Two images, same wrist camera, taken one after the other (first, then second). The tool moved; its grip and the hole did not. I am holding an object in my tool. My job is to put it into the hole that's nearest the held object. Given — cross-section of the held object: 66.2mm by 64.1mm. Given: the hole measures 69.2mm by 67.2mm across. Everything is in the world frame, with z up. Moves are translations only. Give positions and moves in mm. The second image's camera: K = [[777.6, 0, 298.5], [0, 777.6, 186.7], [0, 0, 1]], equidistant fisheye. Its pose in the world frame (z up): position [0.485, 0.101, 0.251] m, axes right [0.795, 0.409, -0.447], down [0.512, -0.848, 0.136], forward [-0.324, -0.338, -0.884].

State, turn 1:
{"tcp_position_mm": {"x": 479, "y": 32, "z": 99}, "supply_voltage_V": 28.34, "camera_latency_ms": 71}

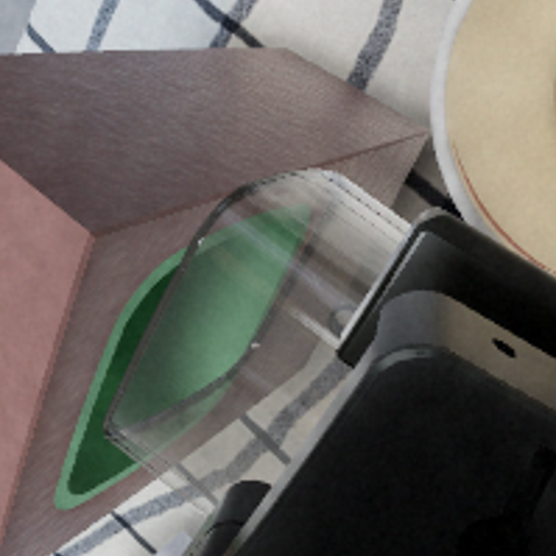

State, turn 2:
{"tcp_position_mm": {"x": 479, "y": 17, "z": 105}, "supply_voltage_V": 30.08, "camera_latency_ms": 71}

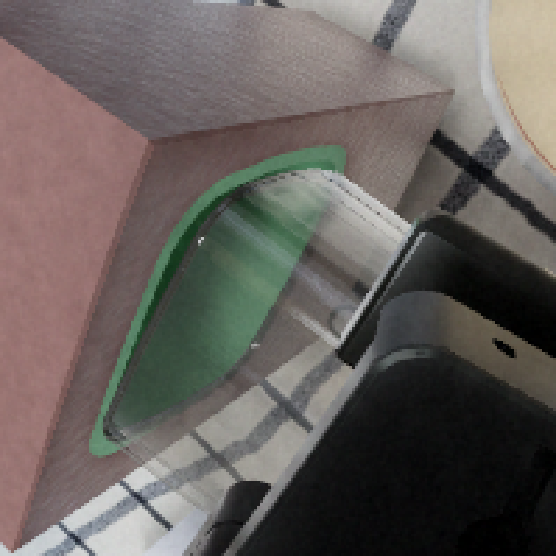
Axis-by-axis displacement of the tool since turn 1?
{"x": 0, "y": -15, "z": 6}
